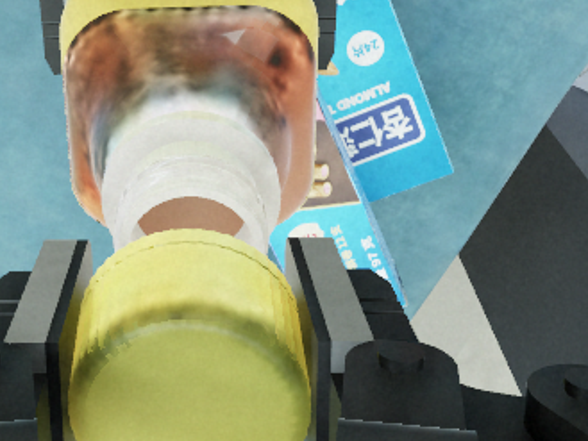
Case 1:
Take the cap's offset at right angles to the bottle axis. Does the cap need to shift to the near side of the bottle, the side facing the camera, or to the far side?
far

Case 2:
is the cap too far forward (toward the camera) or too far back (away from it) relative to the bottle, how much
too far forward, 6.0 mm
